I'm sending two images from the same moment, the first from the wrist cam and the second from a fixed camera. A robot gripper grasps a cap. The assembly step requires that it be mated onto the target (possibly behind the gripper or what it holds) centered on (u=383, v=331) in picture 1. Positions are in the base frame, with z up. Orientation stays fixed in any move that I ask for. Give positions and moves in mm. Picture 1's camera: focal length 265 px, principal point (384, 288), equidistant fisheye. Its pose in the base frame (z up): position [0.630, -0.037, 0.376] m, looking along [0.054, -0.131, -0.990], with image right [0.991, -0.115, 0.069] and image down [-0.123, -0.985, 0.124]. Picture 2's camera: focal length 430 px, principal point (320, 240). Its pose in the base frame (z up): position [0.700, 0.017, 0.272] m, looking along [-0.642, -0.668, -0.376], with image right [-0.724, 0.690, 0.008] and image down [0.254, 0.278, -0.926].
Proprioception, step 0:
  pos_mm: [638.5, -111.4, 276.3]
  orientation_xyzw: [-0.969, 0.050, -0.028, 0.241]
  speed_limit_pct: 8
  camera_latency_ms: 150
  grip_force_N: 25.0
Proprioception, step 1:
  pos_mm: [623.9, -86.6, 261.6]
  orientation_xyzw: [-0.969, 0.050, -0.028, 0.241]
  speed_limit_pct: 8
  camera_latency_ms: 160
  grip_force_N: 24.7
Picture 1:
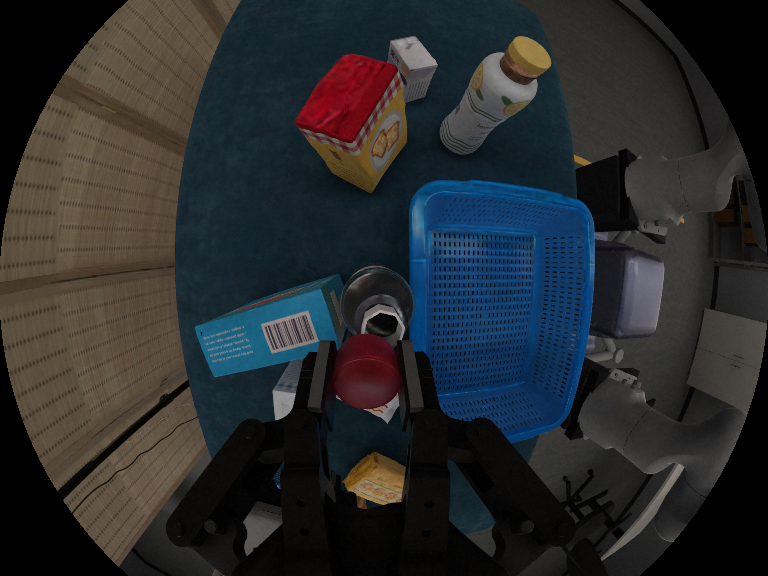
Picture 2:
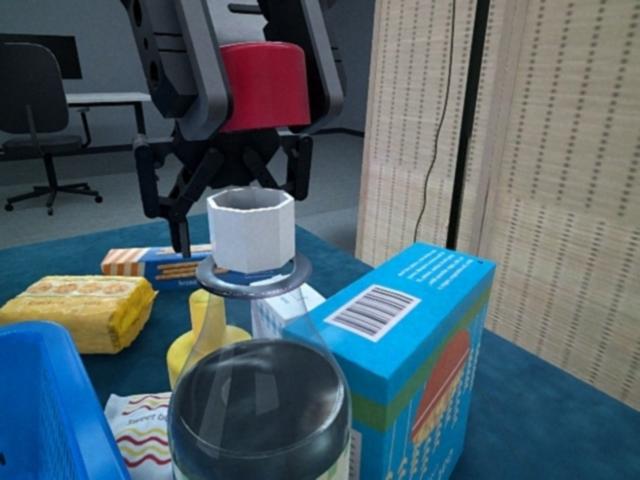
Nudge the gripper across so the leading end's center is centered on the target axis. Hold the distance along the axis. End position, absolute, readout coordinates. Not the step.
[634.5, -78.1, 261.6]
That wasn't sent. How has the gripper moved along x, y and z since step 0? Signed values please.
[-14.6, 24.8, -14.7]
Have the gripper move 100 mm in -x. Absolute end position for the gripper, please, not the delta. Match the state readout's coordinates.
[523.9, -86.6, 261.6]
